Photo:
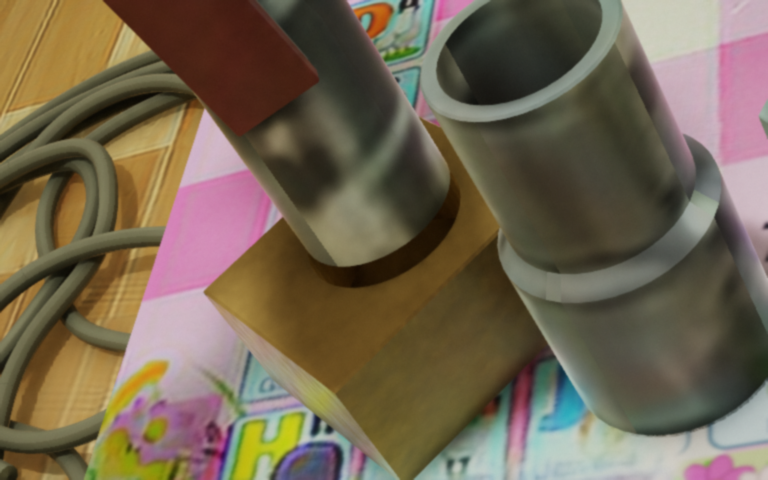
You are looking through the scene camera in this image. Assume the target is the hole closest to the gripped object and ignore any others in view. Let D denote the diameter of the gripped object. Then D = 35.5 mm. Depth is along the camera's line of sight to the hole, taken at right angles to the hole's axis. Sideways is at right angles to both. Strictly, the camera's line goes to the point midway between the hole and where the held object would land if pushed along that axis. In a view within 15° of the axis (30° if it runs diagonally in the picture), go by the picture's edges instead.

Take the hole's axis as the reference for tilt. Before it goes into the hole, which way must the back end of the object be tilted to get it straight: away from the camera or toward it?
The back end must be tilted 2° toward the camera.
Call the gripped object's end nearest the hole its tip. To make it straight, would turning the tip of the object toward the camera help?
No
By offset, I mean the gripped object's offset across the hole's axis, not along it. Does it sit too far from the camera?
Yes.
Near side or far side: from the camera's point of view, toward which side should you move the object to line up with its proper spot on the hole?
Near side
